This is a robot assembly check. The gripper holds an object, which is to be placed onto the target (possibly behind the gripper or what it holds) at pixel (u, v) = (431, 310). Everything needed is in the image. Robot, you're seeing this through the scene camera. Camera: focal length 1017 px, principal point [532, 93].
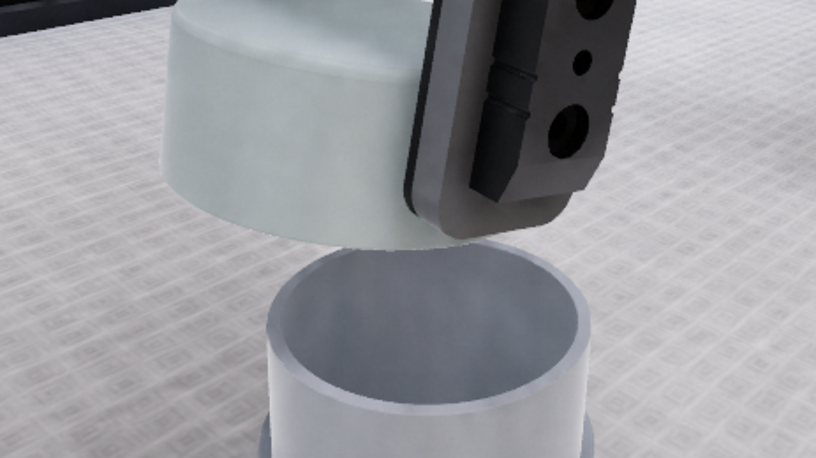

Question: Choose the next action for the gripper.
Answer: Swing the object's upper end 7 degrees left and 6 degrees toward the camera, pivoting on its bottom. Shift the object 11.2 mm right and 9.5 mm toward the camera. Then push it straight on.
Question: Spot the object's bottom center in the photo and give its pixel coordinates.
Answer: [352, 174]
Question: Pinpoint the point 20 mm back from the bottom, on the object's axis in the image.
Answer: [369, 38]
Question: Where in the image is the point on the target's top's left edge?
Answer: [266, 314]
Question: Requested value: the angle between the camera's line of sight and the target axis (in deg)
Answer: 57 degrees
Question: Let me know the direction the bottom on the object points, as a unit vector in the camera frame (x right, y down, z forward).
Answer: [-0.16, 0.96, 0.24]
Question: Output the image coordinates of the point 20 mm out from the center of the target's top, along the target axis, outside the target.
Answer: [434, 181]
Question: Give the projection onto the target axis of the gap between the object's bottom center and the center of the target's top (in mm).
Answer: 16.5 mm
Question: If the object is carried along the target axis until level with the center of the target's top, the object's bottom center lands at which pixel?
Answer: [353, 276]
